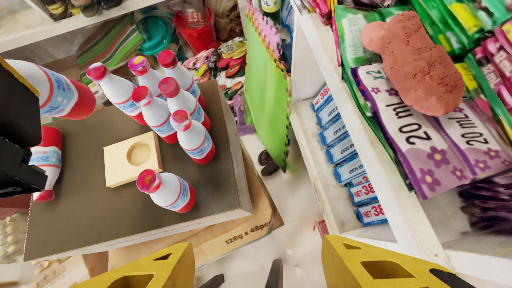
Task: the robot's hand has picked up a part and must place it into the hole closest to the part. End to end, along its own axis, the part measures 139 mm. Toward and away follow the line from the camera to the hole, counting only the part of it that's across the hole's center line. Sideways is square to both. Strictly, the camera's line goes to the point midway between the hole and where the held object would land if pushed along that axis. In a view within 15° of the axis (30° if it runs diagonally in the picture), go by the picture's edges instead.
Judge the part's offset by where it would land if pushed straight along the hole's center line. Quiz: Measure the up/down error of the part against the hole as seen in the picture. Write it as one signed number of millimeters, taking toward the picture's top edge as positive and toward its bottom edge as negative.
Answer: +22.6 mm
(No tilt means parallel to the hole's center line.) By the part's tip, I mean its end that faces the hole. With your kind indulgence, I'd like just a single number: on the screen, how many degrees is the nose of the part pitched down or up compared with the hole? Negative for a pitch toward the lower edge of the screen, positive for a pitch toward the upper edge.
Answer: +10°
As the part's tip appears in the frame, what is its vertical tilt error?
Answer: Tip tilted up
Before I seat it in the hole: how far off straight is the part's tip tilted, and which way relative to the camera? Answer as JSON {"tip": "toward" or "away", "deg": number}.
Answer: {"tip": "away", "deg": 25}
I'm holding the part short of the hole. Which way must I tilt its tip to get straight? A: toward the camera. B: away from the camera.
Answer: A
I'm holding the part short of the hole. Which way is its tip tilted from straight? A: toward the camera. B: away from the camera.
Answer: B
